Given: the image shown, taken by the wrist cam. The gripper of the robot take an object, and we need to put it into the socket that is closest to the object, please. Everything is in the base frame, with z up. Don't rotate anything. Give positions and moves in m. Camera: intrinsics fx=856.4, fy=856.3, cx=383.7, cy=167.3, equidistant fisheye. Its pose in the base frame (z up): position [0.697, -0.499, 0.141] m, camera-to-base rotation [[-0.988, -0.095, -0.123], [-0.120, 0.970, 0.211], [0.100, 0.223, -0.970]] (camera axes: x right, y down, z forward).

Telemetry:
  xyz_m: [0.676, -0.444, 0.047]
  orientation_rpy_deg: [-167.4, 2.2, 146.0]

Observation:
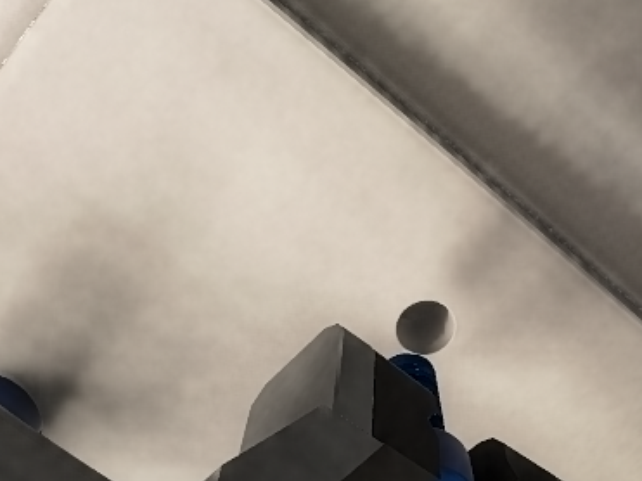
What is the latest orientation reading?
[-167.4, 2.2, 146.0]
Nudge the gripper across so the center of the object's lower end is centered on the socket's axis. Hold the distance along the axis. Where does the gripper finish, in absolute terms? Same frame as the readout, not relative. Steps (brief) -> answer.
Now at [0.676, -0.444, 0.047]
Move by [-0.004, -0.003, 0.000]
x: 0.676 - 0.004 = 0.672
y: -0.444 - 0.003 = -0.447
z: 0.047 + 0.000 = 0.047
=> [0.672, -0.447, 0.047]
